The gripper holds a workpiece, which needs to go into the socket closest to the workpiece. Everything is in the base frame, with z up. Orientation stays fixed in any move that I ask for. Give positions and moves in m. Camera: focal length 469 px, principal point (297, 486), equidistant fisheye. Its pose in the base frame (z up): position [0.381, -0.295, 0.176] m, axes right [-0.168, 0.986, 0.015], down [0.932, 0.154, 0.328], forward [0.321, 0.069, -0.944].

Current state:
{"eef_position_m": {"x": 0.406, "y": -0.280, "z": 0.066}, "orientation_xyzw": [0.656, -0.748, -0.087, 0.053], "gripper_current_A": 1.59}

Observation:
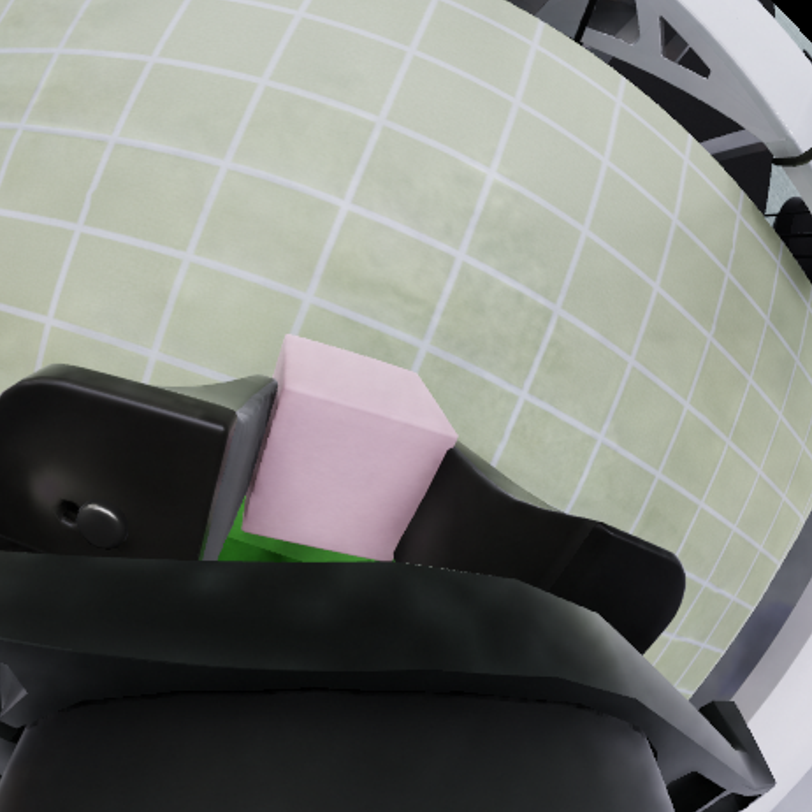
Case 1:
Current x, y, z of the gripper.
{"x": 0.406, "y": -0.280, "z": 0.066}
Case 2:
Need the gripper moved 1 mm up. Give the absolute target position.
{"x": 0.406, "y": -0.280, "z": 0.067}
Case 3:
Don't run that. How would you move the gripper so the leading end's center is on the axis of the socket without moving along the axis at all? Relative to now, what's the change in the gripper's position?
{"x": -0.001, "y": -0.003, "z": -0.003}
